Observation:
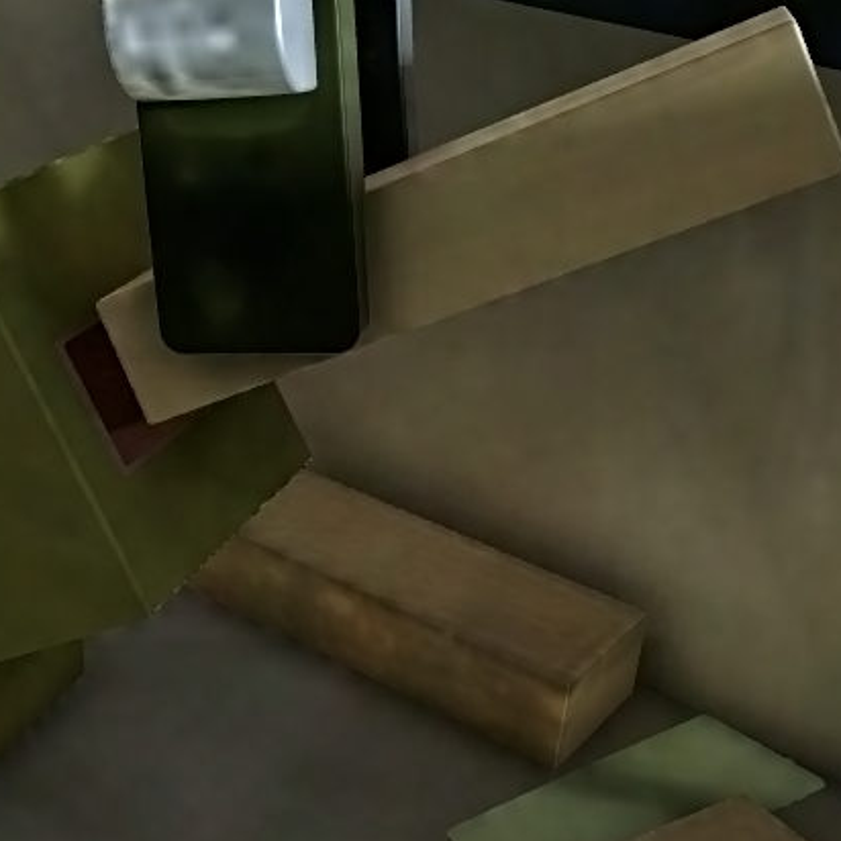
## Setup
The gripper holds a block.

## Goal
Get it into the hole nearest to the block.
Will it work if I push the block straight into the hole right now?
No. Tilt the block's rear end 11.6° towards the camera, pivoting on its leading end. Move the block 3 mm down in the image. Then slide it straight in.

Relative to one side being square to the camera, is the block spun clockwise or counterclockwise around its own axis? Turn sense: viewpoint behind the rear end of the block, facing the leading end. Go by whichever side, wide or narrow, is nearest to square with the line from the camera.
counterclockwise

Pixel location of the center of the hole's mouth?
[152, 365]

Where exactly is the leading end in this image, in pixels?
[159, 336]

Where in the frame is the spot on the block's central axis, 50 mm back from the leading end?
[570, 176]

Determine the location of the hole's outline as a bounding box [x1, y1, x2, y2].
[62, 274, 231, 467]

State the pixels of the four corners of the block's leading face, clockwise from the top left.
[92, 303], [170, 256], [218, 365], [147, 427]

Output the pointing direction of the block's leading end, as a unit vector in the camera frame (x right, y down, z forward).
[-0.87, 0.33, 0.36]

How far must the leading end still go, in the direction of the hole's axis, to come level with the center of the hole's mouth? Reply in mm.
3 mm

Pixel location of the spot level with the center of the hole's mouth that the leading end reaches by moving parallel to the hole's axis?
[141, 344]

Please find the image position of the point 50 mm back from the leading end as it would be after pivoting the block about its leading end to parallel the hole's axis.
[543, 174]

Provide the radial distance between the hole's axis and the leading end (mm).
3 mm
